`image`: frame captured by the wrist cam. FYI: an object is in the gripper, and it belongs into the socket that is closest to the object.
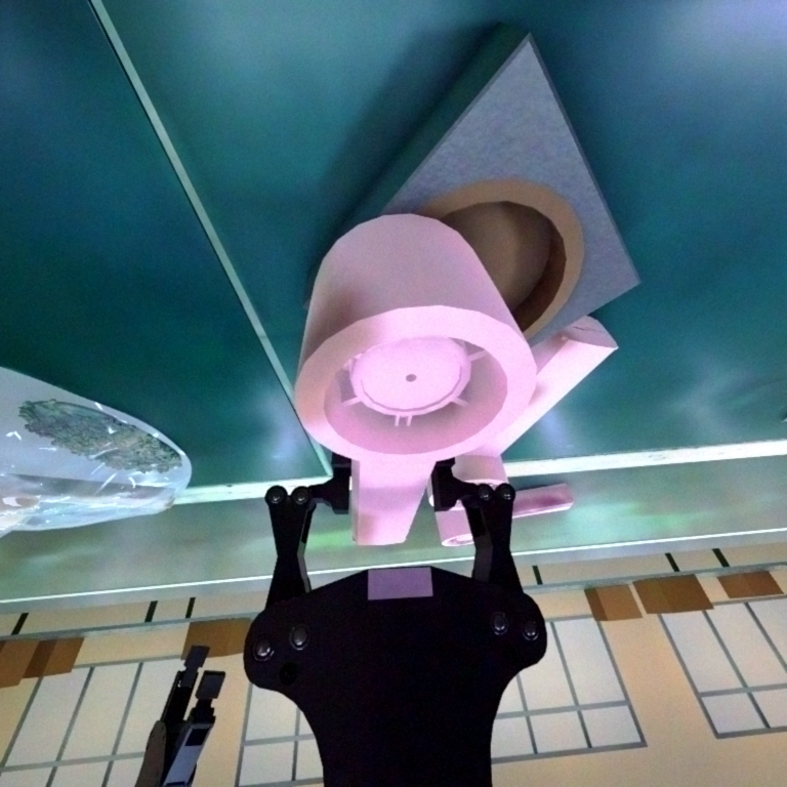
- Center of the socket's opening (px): x=472, y=296
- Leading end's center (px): x=399, y=304
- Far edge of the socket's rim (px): x=480, y=353
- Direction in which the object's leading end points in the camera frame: [-0.08, -0.75, 0.66]
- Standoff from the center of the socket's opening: 0.34 cm
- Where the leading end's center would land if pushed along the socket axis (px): x=398, y=298

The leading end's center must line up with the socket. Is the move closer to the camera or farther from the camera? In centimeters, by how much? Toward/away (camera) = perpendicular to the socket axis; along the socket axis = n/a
0.92 cm farther

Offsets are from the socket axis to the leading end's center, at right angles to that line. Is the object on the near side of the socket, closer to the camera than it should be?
Yes

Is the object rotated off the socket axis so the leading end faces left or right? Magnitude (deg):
1 deg left

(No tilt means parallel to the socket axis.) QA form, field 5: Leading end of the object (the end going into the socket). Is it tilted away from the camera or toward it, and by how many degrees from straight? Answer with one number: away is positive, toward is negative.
5°

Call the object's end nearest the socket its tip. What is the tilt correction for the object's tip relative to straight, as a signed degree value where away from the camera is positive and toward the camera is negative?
-5°
